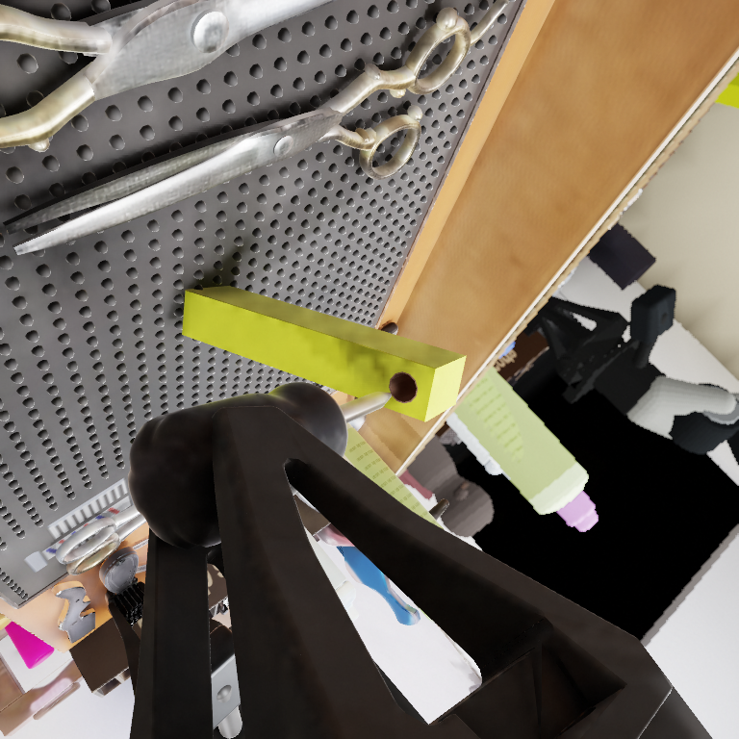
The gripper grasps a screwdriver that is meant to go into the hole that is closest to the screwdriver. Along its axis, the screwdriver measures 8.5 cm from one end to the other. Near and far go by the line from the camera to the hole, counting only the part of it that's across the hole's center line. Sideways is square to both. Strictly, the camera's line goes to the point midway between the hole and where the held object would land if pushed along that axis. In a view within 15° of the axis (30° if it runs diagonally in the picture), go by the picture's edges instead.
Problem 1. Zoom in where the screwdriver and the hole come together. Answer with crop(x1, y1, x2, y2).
crop(310, 340, 440, 470)
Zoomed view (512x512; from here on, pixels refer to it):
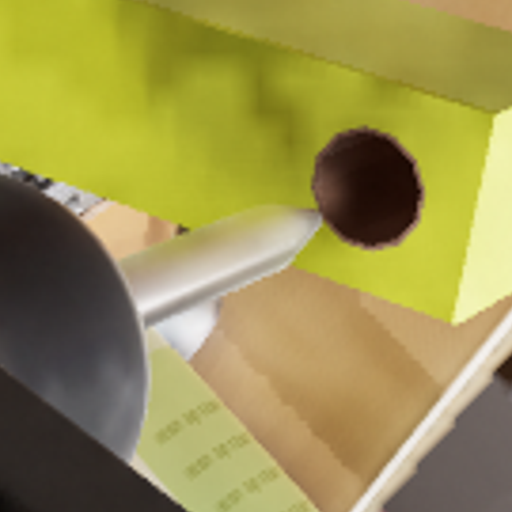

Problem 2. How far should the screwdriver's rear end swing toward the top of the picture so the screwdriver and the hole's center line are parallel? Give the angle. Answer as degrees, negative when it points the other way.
-1

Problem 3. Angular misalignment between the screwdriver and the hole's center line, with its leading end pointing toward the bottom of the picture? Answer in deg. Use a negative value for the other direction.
+1

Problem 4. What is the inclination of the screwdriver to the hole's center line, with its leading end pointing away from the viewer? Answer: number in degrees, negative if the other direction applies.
+1

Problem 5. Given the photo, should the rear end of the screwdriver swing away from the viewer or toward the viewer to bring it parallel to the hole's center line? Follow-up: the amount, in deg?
1 degree away

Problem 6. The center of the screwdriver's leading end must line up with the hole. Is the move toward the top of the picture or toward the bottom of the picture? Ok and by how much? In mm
0.3 mm up

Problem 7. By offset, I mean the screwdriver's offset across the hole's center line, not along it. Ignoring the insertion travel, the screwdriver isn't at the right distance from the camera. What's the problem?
It's too far from the camera.

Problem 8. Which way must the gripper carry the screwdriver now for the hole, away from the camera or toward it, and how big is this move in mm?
Toward the camera, 4.1 mm.
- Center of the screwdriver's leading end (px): (314, 218)
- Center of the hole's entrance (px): (367, 189)
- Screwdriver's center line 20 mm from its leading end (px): (174, 276)
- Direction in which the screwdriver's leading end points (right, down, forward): [0.49, -0.16, 0.86]
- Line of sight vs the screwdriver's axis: 30 degrees
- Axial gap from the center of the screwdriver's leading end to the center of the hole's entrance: 1.7 mm
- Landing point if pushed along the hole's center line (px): (325, 213)
